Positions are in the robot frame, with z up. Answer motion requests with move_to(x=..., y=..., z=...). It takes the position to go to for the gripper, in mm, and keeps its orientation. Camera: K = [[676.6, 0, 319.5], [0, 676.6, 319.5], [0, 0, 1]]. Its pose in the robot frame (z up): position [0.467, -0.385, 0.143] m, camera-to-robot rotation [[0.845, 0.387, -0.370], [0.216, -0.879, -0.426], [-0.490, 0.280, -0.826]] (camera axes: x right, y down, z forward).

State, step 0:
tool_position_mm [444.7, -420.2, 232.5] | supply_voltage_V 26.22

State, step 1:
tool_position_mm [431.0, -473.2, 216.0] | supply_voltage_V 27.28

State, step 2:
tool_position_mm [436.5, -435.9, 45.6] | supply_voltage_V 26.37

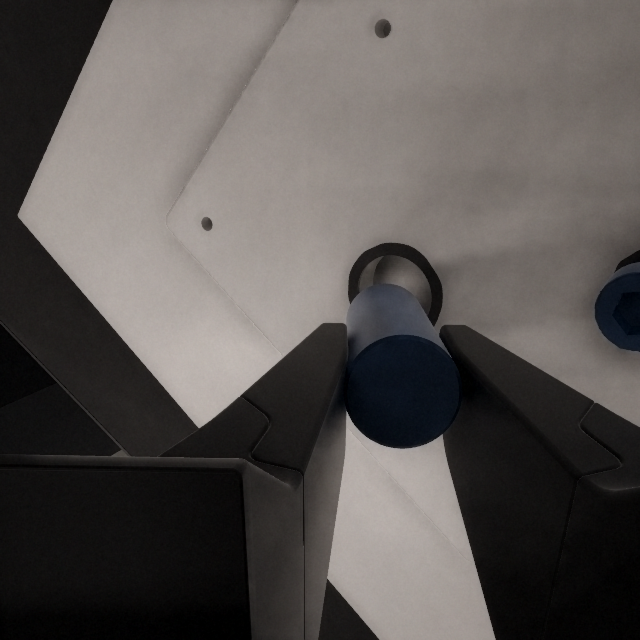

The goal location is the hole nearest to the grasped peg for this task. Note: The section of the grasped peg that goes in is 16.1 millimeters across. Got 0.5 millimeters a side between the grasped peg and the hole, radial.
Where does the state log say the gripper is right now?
[436.5, -435.9, 45.6]

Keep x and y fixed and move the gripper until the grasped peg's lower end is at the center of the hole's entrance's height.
move_to(x=436.5, y=-435.9, z=39.2)
